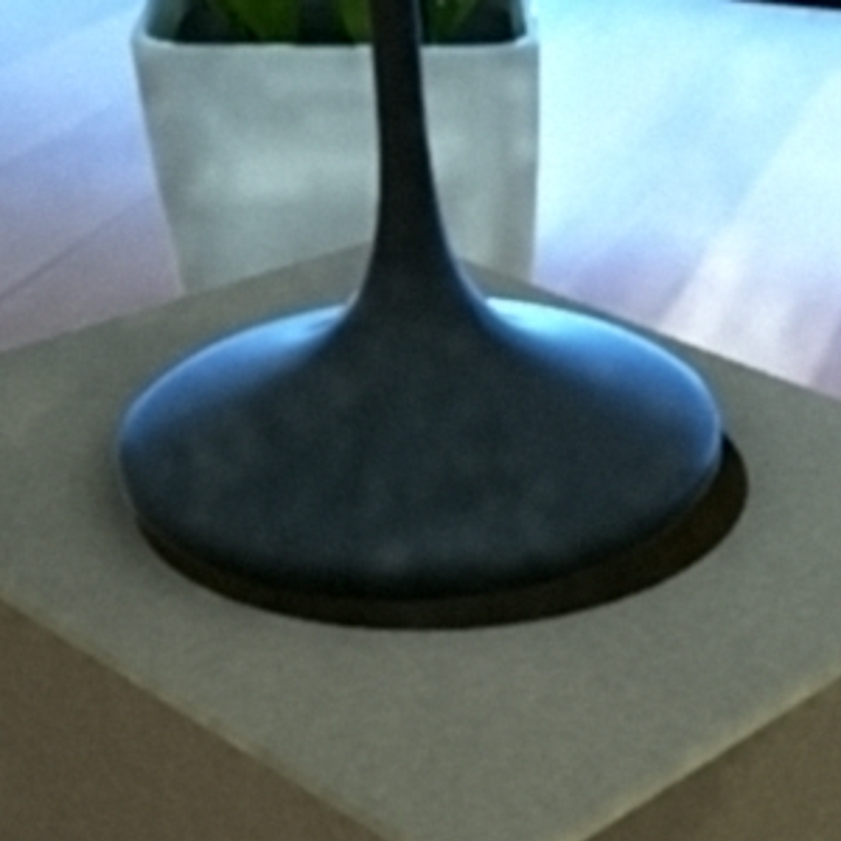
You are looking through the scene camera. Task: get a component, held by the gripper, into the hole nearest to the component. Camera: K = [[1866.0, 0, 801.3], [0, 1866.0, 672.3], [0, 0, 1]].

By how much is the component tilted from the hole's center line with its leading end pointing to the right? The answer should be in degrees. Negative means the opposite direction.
0.7

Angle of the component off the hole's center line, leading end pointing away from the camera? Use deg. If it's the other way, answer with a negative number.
1.0

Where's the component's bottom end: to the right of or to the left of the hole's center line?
Left

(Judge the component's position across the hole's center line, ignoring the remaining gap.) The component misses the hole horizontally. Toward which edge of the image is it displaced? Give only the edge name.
left

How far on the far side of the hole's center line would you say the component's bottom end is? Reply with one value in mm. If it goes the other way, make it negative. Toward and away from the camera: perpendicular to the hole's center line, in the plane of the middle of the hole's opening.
4.3
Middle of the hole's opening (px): [448, 475]
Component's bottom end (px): [428, 452]
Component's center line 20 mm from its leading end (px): [415, 293]
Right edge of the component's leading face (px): [716, 438]
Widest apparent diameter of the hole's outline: 614 px
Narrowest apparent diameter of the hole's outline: 274 px
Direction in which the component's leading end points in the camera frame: [-0.04, 0.83, 0.55]
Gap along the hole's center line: 1.0 mm
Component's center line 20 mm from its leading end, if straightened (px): [417, 292]
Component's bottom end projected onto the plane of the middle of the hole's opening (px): [428, 460]
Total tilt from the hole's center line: 1.2°
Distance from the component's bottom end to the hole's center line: 4.8 mm
